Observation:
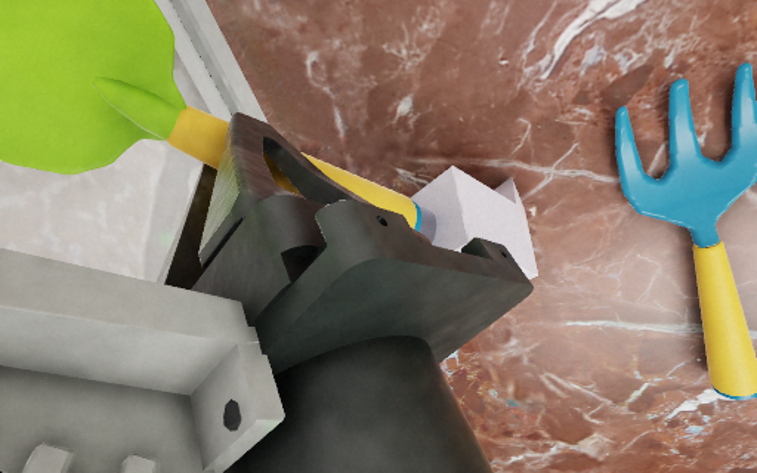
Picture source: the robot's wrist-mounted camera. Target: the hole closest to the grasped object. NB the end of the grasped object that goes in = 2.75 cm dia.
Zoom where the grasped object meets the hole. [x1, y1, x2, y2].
[220, 30, 510, 320]
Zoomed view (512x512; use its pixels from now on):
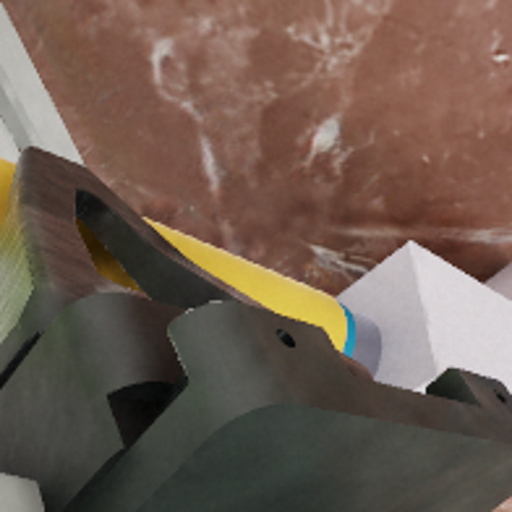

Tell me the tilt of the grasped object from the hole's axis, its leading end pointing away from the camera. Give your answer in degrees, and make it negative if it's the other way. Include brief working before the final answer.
If it were straight, the grasped object would be seen about 53° from end-on
It's seen about 53° from end-on
Its tail end leans 53 - 53 = 0°
=> 0

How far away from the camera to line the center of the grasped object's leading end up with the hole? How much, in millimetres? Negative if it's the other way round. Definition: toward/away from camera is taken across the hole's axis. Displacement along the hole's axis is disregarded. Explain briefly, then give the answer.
Leading end at (322, 351), hole at (343, 362)
Gap along the axis ≈ 10.8 mm
Pushed straight in, it lands at (351, 364)
Its miss has a component of 8.7 px toward the camera
Scale that way ≈ 2.33 px/mm
Offset = 8.7 / 2.33 = 3.7 mm
=> 3.7

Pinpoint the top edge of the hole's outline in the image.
(364, 314)

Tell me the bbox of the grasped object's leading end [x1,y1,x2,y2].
[288, 303, 358, 399]

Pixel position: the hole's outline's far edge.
(314, 349)

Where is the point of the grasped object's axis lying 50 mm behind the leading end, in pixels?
(160, 277)

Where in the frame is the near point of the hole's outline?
(374, 376)

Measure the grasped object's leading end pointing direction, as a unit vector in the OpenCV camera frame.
[0.75, 0.32, 0.57]

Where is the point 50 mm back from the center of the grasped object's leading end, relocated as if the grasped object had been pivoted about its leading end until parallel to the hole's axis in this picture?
(159, 278)

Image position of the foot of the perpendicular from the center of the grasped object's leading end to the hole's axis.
(313, 349)
